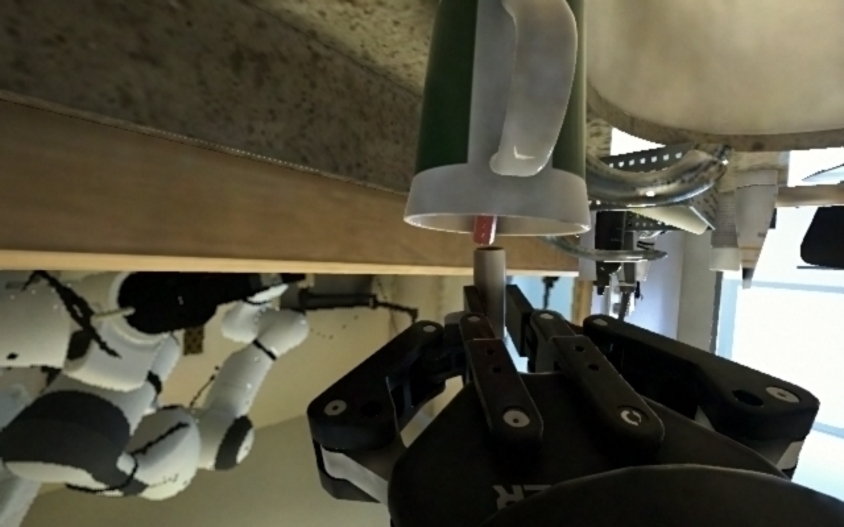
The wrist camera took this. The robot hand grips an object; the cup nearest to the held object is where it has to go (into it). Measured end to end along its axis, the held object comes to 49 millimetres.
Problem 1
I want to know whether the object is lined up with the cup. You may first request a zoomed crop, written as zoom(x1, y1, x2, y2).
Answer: zoom(300, 80, 670, 450)
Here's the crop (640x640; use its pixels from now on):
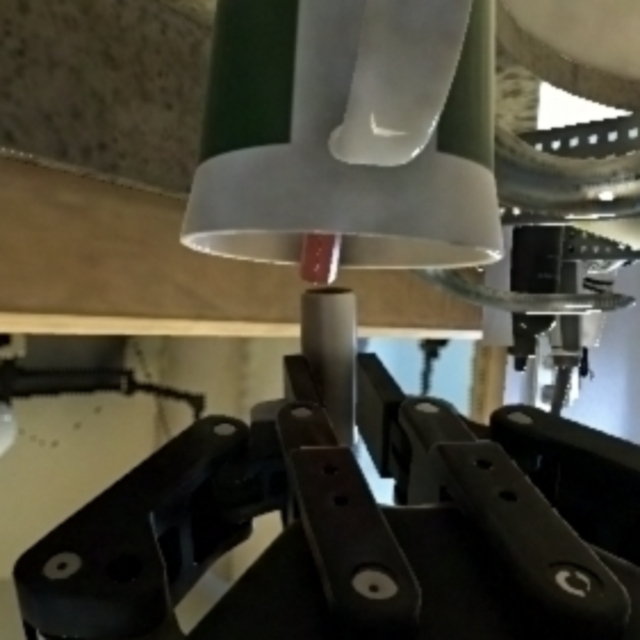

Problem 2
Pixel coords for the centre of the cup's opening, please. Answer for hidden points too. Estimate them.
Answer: [331, 253]

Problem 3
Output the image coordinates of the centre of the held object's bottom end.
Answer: [328, 290]

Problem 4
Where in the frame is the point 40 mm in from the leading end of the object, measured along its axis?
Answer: [329, 416]

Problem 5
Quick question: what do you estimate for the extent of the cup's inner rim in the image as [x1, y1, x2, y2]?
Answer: [189, 232, 491, 266]

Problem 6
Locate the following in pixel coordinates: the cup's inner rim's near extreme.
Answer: [333, 232]

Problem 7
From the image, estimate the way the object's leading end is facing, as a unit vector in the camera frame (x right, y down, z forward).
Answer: [-0.05, -0.98, -0.17]

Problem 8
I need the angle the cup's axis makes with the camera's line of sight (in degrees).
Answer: 84°

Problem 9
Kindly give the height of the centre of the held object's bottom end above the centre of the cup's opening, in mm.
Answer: 11.4 mm

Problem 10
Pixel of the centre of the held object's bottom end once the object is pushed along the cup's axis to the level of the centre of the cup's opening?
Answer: [330, 253]

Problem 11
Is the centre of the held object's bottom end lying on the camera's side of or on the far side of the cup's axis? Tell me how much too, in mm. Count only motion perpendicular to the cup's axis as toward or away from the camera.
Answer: Can't tell exactly from this view: somewhere between 24.0 mm to the camera's side and 3.0 mm to the far side. I'd look again from closer, or from another side.

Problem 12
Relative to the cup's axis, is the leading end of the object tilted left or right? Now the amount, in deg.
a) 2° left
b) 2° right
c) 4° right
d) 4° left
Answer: d

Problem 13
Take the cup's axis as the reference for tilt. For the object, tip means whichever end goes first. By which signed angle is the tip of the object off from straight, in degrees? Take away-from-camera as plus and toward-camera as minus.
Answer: -10°
